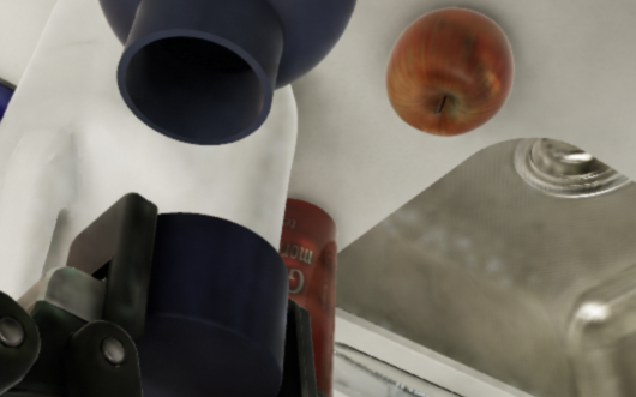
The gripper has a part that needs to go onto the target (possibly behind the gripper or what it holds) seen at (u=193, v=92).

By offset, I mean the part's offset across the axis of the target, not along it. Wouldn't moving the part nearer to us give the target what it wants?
Yes
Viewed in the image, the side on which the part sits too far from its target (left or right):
Right
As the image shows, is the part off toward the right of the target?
Yes
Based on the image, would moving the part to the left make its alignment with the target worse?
No
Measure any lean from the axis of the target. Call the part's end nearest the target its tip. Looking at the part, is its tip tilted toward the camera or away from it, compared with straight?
away
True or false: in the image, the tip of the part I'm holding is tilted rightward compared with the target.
False
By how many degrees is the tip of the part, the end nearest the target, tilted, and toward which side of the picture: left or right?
2° to the left
